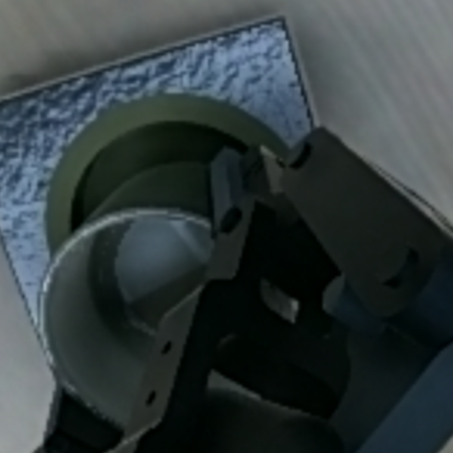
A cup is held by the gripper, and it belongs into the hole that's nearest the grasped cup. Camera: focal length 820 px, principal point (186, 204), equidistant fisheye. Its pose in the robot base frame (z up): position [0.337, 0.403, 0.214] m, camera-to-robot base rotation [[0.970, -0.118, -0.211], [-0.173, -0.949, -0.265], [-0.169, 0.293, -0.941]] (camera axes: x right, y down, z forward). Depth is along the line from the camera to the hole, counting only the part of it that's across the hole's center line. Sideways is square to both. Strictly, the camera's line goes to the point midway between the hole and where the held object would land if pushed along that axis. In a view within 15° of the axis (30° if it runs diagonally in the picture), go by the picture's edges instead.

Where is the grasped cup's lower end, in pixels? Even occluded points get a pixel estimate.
(193, 265)
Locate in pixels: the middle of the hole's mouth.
(179, 233)
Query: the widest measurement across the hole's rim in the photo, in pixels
227 px
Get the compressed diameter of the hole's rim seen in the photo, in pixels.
210 px
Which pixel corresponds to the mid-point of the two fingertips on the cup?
(175, 281)
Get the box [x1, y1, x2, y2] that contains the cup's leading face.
[89, 160, 302, 361]
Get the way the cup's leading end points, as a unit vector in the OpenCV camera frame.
[0.18, -0.30, 0.93]
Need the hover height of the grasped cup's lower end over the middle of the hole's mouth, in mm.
2.0 mm
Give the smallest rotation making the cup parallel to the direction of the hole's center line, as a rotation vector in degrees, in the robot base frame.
[-1, 1, 0]
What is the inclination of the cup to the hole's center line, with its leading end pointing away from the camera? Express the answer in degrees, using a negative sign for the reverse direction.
-1
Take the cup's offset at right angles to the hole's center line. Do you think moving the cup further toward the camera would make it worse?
No
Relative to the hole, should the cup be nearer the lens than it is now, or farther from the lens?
Nearer
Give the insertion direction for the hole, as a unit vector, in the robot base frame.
[0.00, 0.00, -1.00]
